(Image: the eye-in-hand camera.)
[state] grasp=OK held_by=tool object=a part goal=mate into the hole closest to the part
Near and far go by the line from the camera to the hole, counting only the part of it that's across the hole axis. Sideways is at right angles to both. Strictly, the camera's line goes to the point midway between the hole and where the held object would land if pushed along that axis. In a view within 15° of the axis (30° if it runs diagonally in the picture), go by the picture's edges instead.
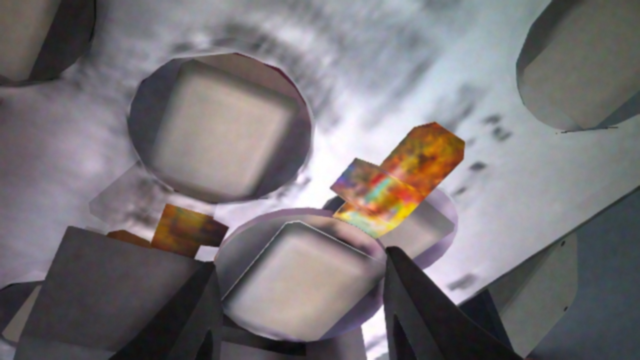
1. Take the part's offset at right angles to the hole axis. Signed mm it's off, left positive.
-3 mm
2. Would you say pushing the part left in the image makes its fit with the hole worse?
No
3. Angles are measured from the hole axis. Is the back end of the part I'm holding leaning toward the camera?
No.
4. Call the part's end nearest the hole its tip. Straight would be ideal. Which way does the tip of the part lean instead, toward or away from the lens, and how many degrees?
Toward the lens, 3.0°
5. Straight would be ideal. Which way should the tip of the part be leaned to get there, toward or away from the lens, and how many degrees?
Away from the lens, 3.0°
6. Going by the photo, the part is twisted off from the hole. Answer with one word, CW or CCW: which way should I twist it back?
CCW
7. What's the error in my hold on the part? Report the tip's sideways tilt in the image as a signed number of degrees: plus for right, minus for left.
-4.0°
